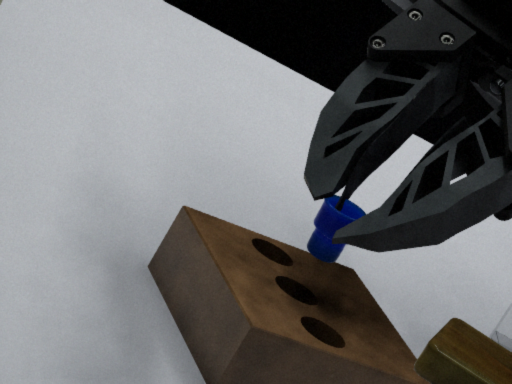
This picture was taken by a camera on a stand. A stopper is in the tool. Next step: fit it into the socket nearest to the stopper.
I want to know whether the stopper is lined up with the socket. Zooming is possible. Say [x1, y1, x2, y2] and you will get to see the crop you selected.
[230, 200, 370, 340]
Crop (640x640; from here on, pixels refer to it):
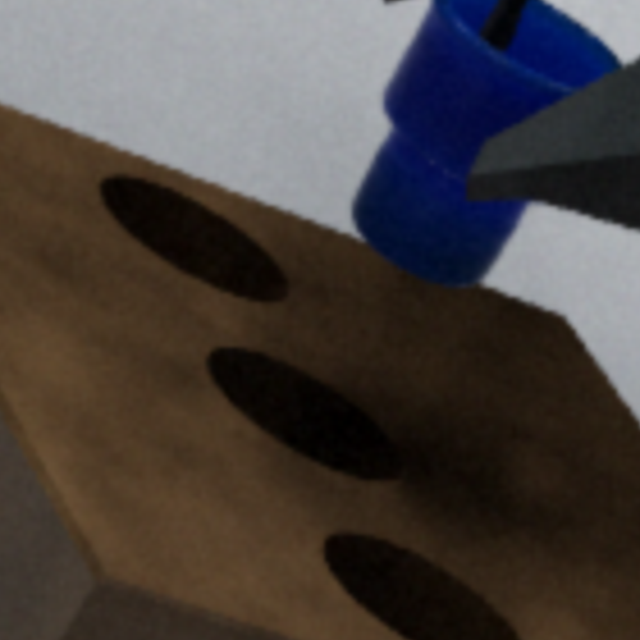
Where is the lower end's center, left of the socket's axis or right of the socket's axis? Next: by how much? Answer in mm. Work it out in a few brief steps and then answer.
Lower end at (412, 250), socket at (305, 413)
Gap along the axis ≈ 15.2 mm
Pushed straight in, it lands at (312, 413)
Its miss has a component of 5.5 px right
Scale that way ≈ 13.2 px/mm
Offset = 5.5 / 13.2 = 0.4 mm
Answer: Right, 0.4 mm
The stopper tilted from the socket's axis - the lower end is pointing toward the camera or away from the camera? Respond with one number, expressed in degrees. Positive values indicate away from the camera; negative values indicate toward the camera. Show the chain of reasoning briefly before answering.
Lower end at (412, 250)
10 mm back along its center line: (473, 141)
If it were straight, that would be at (479, 141)
The difference has a component of 2.7 px toward the camera
At about 3.72 px/mm, that's 2.7 / 3.72 = 0.7 mm
Its back end leans asin(0.7 / 10) = 4° that way, so its lower end points away from the camera
Answer: 4
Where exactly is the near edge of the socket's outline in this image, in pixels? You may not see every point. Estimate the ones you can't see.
(285, 445)
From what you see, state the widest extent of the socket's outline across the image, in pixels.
226 px
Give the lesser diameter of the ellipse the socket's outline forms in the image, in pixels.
73 px
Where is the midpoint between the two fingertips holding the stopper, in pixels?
(441, 139)
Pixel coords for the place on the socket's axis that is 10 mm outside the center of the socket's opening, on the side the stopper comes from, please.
(371, 306)
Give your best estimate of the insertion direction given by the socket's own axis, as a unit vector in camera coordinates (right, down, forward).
[-0.49, 0.82, 0.28]
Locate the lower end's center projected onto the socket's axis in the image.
(406, 250)
